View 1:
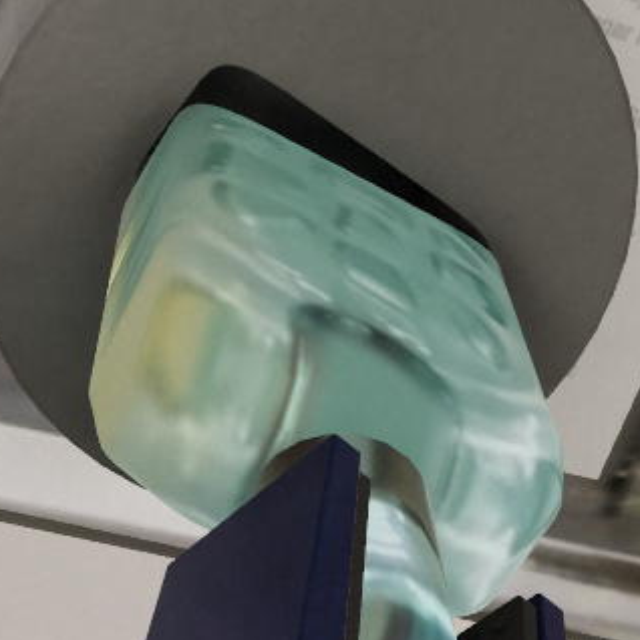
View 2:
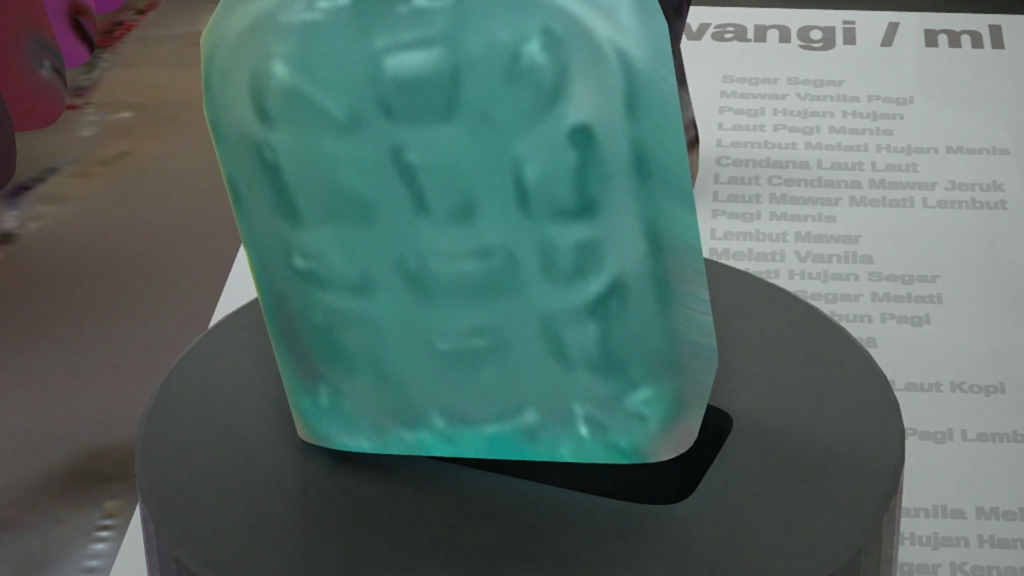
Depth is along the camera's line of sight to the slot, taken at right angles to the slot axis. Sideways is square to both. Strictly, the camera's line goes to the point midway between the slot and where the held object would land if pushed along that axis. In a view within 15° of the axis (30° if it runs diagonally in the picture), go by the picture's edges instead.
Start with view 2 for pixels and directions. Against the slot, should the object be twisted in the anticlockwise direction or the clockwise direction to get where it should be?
clockwise
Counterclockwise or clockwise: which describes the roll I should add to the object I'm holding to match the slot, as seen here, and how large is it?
Clockwise, 8°.
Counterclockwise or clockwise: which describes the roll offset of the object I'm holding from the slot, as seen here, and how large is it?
Counterclockwise, 8°.
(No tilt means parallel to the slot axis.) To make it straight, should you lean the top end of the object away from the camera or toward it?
away
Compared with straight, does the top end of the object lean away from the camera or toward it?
toward
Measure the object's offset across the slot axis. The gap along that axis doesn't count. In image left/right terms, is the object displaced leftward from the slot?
Yes
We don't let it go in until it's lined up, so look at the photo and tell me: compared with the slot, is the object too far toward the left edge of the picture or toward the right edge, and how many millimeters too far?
Toward the left edge, 1.4 mm
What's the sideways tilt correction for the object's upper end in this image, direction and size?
Right, 8°
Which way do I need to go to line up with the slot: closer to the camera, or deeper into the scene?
Deeper into the scene.
